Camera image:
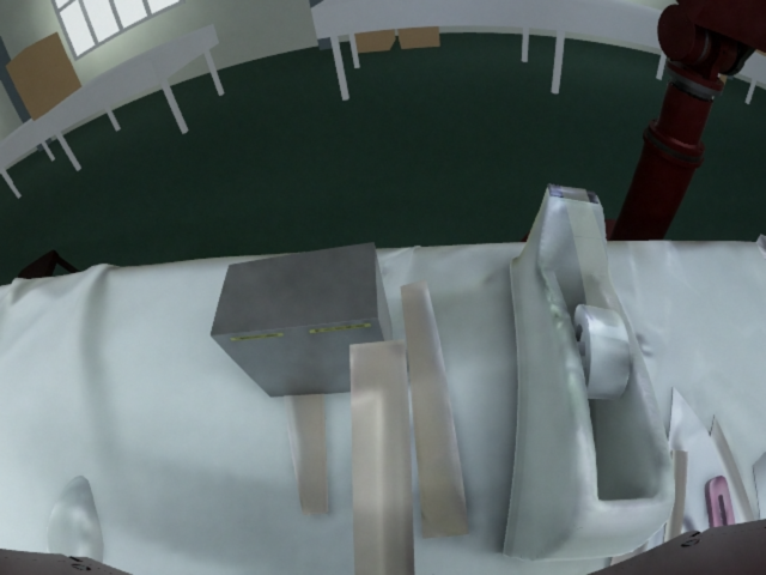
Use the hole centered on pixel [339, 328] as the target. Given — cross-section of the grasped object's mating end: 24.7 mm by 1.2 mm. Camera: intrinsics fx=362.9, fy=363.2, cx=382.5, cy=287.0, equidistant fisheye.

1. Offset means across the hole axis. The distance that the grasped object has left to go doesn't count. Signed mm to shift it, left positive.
17.7 mm
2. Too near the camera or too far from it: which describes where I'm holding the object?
Too near the camera.
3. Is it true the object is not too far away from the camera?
Yes
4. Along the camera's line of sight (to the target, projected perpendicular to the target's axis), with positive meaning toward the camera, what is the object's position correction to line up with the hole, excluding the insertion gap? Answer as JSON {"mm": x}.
{"mm": -13.4}
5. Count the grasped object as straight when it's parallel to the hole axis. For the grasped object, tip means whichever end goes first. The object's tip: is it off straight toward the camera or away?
Toward, by 6°.
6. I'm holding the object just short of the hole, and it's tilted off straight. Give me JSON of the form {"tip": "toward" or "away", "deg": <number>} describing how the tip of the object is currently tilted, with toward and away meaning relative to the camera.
{"tip": "toward", "deg": 6}
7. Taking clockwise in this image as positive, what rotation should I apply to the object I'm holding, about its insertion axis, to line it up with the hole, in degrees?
-5°
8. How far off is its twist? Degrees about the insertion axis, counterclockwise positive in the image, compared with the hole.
-5
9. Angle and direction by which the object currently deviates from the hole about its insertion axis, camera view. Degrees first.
5° clockwise
